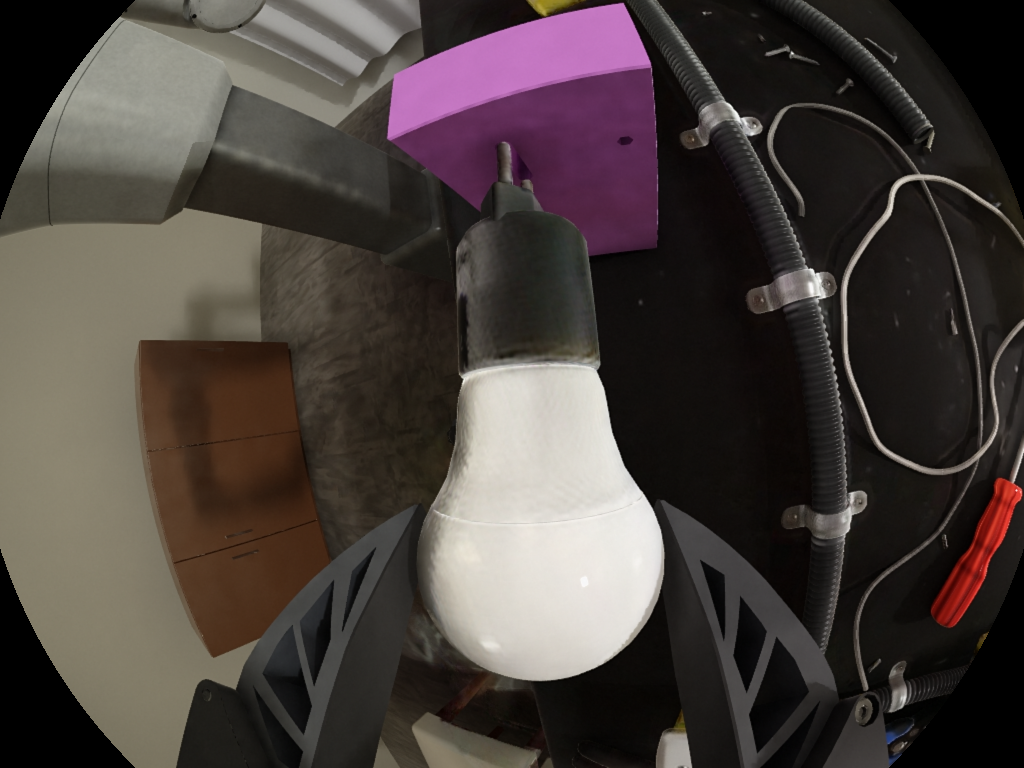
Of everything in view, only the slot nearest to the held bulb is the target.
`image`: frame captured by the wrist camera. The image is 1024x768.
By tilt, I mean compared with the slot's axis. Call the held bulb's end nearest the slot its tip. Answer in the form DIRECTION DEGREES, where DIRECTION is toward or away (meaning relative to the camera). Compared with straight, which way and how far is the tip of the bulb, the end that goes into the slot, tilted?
away 8
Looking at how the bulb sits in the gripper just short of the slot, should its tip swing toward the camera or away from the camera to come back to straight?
Its tip should swing 8° toward the camera.
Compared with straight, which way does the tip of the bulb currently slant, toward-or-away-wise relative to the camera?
Away from the camera
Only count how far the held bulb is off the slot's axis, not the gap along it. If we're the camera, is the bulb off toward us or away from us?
toward us
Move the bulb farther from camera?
Yes
